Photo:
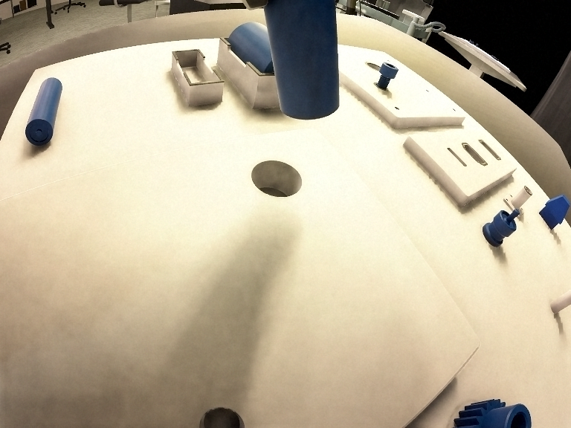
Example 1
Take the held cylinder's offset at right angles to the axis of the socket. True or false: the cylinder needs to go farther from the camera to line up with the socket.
False
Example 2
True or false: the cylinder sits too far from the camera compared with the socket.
True
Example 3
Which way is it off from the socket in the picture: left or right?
Right
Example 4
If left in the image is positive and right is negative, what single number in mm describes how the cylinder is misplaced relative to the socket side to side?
-3 mm
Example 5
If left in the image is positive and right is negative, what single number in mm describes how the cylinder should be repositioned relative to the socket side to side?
+3 mm
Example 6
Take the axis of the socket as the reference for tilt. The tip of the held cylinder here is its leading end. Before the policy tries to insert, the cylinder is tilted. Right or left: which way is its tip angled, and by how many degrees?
Right, 19 degrees
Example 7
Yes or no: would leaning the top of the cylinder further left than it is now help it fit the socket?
no
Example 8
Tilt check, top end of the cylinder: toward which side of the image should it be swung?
Right
